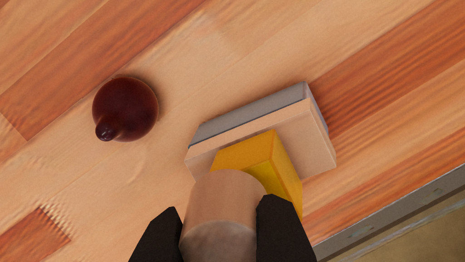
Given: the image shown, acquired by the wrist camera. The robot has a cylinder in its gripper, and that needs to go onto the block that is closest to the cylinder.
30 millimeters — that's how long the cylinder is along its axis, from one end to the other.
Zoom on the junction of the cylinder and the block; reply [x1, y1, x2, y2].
[110, 2, 370, 262]
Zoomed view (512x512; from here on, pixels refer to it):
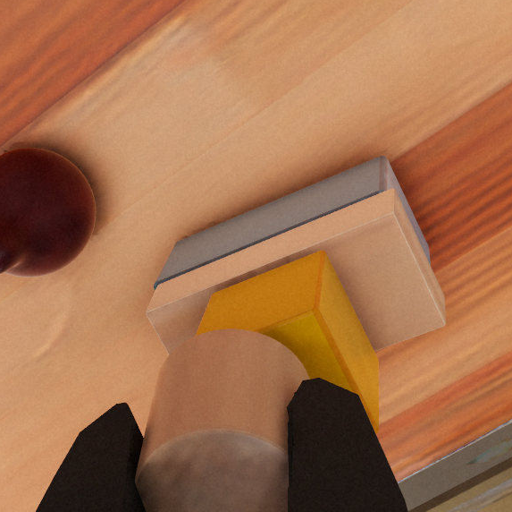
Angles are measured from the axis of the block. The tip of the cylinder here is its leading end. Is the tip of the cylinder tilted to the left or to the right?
The tip is tilted to the left.
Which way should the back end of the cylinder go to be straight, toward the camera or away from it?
Toward the camera, by 3.4°.
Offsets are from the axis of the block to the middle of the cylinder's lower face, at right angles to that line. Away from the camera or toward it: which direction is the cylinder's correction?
Away from the camera.
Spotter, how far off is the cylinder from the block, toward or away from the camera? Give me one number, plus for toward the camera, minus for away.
+2.4 mm
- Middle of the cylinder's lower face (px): [233, 394]
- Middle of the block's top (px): [282, 396]
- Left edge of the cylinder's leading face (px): [156, 381]
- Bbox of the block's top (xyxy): [183, 307, 380, 478]
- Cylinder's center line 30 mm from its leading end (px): [223, 504]
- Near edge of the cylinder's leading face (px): [247, 328]
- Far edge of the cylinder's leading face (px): [220, 456]
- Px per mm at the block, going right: 5.2
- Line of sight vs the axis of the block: 31.2 degrees
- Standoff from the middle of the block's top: 7.0 mm
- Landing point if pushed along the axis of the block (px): [238, 375]
